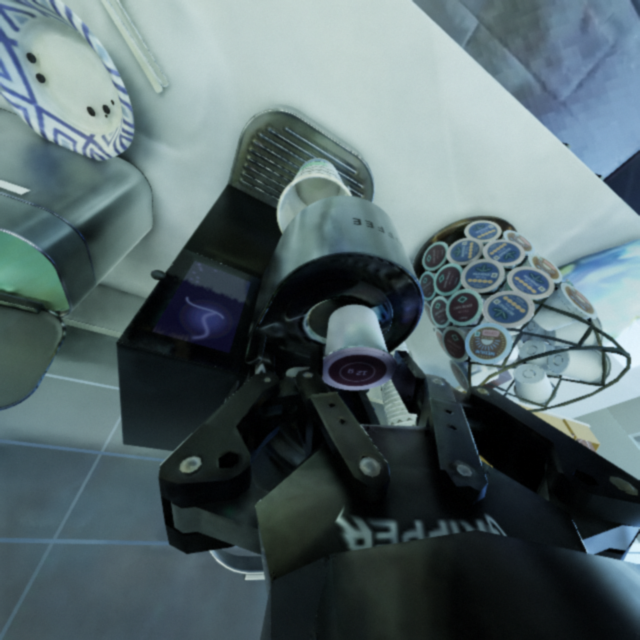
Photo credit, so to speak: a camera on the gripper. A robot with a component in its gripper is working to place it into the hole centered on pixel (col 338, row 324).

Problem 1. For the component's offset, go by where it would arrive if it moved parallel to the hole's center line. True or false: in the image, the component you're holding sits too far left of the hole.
False

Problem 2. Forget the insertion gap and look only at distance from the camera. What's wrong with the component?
Too close to the camera.

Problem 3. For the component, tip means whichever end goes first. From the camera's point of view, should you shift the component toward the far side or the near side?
The far side
